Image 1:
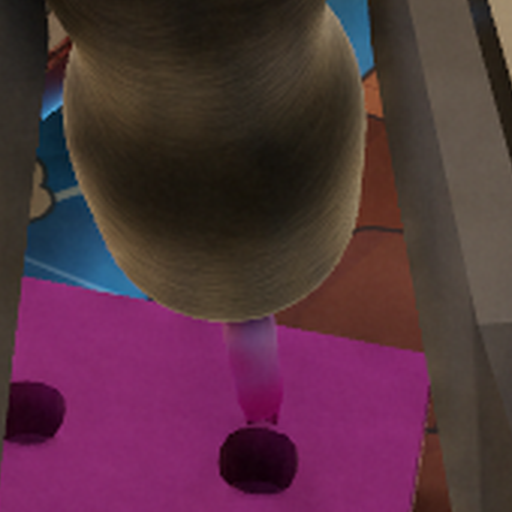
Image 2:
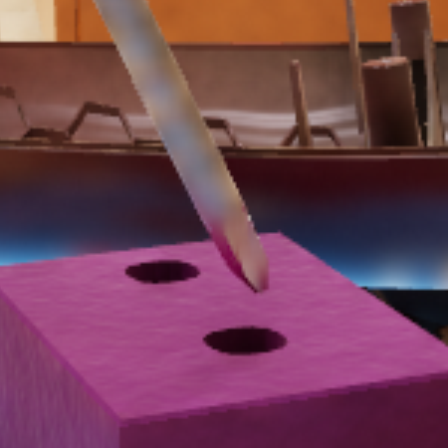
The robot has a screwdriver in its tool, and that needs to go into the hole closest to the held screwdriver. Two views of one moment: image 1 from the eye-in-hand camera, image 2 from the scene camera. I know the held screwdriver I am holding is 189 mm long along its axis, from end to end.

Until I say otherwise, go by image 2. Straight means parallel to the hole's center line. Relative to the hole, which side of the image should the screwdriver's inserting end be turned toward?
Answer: Left
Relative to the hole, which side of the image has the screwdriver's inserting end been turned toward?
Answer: Right
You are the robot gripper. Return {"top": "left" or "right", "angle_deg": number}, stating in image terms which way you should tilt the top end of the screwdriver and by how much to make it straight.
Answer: {"top": "right", "angle_deg": 22.8}
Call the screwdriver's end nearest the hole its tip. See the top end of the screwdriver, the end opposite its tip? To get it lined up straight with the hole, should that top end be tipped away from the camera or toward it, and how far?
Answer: Away from the camera, 11.2 degrees.
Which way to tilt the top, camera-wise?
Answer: Away from the camera.
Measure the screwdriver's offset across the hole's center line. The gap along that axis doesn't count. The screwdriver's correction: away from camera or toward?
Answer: Toward the camera.
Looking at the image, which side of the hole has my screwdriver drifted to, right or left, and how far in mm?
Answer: Right, 1.8 mm
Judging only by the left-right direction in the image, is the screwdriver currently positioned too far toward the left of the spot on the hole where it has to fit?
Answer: No
